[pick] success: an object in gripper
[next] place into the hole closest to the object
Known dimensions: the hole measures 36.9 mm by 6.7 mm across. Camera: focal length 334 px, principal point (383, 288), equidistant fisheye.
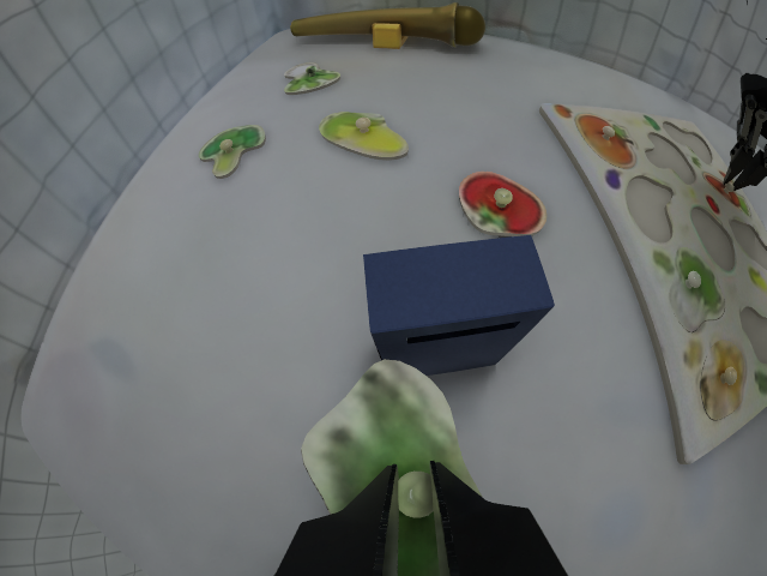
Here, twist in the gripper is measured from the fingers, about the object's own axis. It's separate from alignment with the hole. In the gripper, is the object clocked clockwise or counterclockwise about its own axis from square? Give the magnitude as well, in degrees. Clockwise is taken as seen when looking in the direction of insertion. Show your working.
Across its leading end, its midline runs from (373, 361) to (406, 363)
Square in the fingers, that would run from (372, 364) to (407, 360)
So it's rolled about 24° clockwise
Answer: Clockwise, 24°
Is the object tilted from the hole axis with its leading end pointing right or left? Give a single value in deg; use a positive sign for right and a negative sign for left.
-1
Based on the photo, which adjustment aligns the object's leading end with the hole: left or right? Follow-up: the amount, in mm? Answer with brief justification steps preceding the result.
Leading end at (390, 362), hole at (464, 333)
Gap along the axis ≈ 6.5 mm
Pushed straight in, it lands at (387, 342)
Its miss has a component of 77.3 px left
Scale that way ≈ 3.22 px/mm
Offset = 77.3 / 3.22 = 24.0 mm
Answer: Right, 24.0 mm
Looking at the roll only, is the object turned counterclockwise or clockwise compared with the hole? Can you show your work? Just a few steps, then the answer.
Across its leading end, its midline runs from (373, 361) to (406, 363)
Matched to the hole, that would run from (372, 364) to (407, 360)
So it's rolled about 24° clockwise
Answer: Clockwise
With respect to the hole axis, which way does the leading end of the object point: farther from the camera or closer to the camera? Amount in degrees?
Farther, 12°
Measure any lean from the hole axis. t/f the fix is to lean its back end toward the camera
false
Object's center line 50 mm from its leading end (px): (408, 533)
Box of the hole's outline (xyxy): [406, 321, 521, 344]
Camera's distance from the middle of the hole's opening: 10.7 cm
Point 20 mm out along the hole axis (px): (475, 395)
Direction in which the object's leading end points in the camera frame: [-0.09, -0.78, 0.62]
